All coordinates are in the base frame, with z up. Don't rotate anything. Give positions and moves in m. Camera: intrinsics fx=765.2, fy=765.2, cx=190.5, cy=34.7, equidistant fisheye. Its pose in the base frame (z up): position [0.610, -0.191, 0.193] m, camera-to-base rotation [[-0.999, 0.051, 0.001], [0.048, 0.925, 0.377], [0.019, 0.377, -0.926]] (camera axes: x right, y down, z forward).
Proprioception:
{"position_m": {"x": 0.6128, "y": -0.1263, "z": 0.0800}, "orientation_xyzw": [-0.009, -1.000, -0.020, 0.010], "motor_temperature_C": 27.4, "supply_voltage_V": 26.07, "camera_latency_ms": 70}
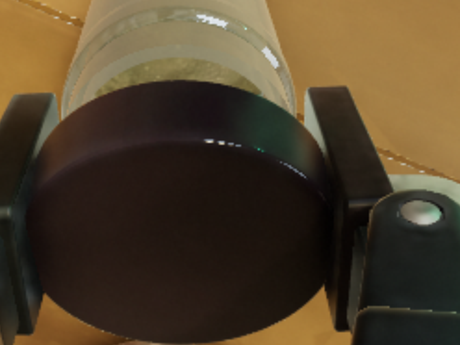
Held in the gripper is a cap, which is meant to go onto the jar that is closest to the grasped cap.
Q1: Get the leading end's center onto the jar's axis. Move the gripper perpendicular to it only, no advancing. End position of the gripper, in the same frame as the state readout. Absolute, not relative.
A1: {"x": 0.6130, "y": -0.1263, "z": 0.0800}
